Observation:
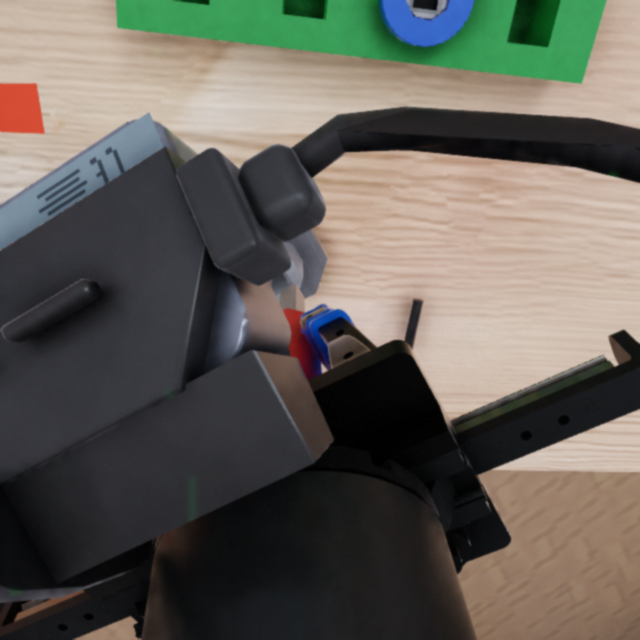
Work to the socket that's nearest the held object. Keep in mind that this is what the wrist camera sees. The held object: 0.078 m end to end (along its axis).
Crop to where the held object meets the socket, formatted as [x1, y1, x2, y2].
[220, 240, 350, 370]
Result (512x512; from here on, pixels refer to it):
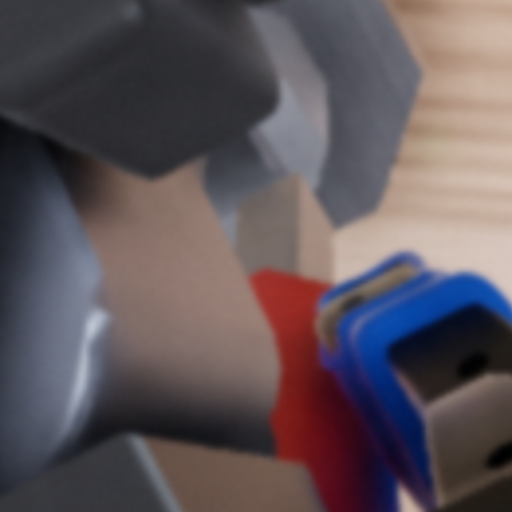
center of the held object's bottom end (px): (285, 207)
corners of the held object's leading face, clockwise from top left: (239, 196), (297, 165), (331, 219), (273, 249)
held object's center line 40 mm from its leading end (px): (280, 393)
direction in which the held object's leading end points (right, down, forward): [-0.03, -0.46, 0.89]
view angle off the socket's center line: 24°
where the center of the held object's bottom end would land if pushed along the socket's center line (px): (287, 138)
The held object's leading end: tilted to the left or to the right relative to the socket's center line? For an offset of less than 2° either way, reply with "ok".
ok
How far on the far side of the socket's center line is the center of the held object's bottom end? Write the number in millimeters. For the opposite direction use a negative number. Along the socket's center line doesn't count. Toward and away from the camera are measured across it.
-3.4
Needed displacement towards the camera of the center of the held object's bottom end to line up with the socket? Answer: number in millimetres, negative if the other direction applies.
-3.4
